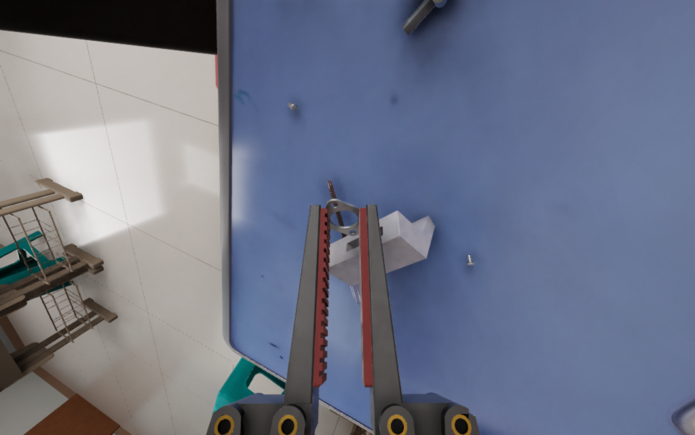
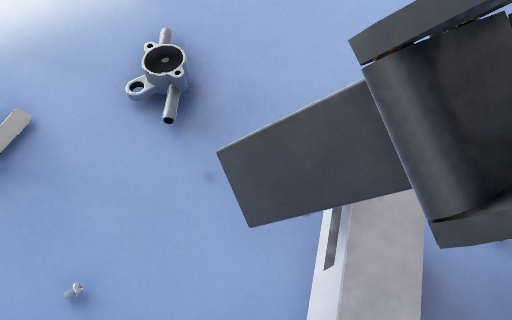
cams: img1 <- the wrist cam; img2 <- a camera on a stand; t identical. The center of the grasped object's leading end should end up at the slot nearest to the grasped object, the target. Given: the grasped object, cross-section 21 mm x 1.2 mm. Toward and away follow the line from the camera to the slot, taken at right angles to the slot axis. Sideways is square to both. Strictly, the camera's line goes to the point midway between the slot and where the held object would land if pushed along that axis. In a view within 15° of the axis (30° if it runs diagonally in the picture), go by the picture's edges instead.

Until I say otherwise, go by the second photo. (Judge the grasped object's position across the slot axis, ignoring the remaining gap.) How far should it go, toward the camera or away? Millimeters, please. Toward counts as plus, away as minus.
-1.4 mm

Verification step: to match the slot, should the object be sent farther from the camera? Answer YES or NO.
YES

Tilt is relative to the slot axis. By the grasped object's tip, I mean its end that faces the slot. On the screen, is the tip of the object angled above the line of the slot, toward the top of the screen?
No

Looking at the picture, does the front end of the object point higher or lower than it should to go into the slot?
lower

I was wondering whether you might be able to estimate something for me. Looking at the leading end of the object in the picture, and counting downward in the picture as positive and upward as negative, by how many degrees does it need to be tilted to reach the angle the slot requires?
-19°

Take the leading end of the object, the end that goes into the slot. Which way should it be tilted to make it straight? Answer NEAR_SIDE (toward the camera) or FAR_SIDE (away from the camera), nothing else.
FAR_SIDE

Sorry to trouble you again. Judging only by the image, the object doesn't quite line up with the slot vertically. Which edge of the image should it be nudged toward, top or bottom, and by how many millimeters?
Bottom, 1.8 mm

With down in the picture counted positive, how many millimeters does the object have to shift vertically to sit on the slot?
1.8 mm
